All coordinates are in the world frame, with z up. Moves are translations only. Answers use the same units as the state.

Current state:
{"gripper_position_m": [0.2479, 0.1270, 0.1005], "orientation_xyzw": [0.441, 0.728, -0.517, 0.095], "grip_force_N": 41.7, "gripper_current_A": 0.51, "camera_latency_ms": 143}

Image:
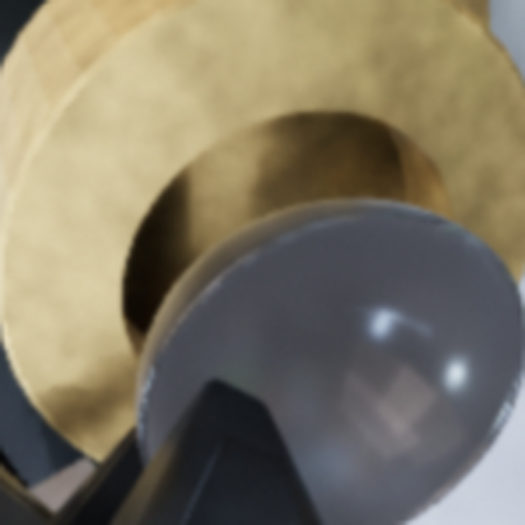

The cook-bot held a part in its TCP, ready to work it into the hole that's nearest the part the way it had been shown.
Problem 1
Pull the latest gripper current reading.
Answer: 0.51 A
